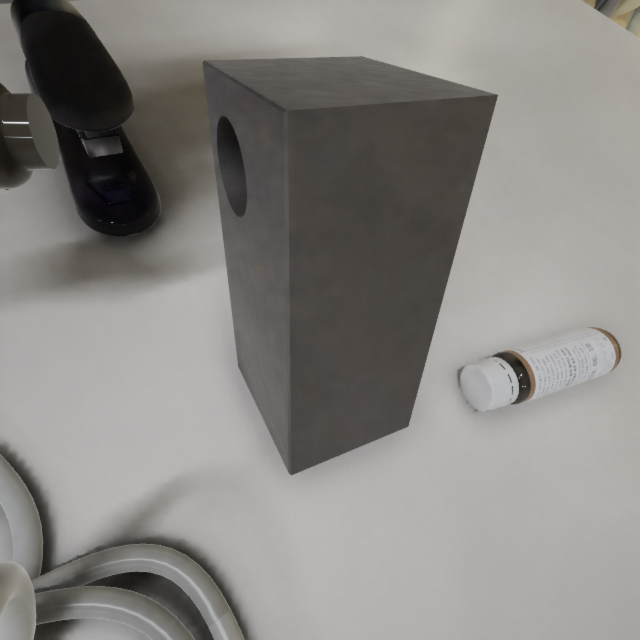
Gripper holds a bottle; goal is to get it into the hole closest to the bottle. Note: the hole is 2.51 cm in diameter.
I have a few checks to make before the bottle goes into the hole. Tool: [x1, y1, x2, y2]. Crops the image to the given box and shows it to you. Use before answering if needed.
[0, 0, 370, 370]
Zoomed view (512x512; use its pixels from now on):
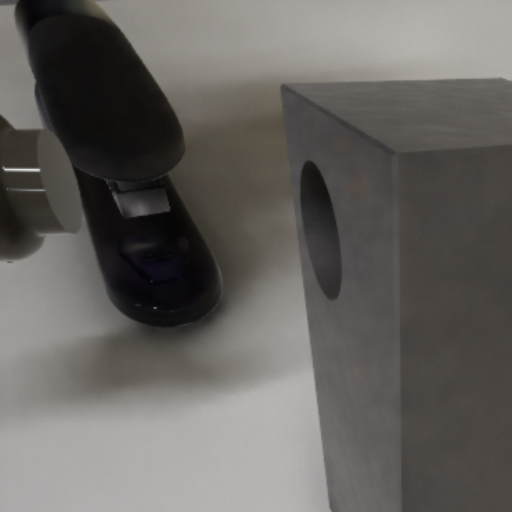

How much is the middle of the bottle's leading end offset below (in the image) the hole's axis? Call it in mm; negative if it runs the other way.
-12.3

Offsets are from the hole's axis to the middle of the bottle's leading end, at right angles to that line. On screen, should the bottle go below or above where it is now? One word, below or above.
below

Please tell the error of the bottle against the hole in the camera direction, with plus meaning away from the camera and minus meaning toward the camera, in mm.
+7.8 mm

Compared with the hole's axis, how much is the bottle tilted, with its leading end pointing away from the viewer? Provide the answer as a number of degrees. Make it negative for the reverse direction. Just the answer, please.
-13

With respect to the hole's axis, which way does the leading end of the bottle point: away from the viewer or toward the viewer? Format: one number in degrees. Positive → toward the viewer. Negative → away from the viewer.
13

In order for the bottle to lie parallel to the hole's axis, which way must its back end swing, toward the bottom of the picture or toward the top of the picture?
Down

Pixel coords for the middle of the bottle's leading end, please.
[61, 183]

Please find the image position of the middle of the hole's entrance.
[319, 233]

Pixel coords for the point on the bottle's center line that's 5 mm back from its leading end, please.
[28, 184]

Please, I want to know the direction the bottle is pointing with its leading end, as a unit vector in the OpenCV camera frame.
[0.98, -0.11, 0.19]

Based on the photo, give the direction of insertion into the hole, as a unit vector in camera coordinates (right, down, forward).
[0.90, -0.25, 0.37]

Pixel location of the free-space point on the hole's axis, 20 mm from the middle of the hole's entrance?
[209, 247]

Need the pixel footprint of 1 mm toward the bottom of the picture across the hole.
5.6

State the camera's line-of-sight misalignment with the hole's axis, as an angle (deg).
76

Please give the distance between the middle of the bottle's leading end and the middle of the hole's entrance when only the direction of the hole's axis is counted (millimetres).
40.1

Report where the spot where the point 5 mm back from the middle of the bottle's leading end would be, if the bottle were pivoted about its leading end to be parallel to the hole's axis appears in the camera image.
[26, 185]
